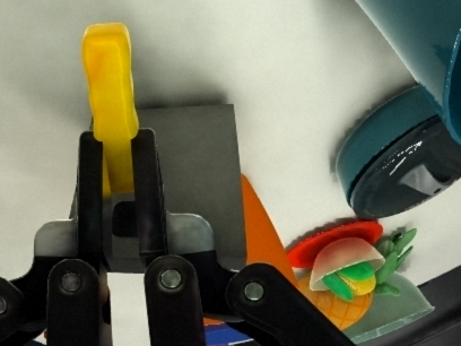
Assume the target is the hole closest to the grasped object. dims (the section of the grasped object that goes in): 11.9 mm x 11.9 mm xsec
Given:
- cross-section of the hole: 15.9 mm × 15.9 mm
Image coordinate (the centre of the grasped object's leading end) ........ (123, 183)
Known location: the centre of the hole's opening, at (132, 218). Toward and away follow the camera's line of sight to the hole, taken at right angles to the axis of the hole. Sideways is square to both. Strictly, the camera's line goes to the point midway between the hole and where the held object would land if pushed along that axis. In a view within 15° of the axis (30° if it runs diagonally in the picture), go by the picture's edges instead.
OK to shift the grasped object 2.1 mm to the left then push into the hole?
No. Tilt the grasped object's rear end 10° to the left and 10° toward the viewer, pivoting on its leading end. Turn it 8° clockwise, as seen from its rear end. Then make that move, and push it straight in.
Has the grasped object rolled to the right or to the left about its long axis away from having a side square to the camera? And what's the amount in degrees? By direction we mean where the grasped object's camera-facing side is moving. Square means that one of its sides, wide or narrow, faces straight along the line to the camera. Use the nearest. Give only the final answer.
left, 6°
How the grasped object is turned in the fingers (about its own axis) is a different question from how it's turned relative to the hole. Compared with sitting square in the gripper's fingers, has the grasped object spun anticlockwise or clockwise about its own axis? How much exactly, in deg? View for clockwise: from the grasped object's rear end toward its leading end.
clockwise, 1°
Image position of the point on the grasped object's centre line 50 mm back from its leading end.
(106, 40)
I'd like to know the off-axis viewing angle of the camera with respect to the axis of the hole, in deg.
30°
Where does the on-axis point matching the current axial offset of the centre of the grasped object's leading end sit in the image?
(116, 183)
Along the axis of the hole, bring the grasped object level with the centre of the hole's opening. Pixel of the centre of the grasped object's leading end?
(138, 219)
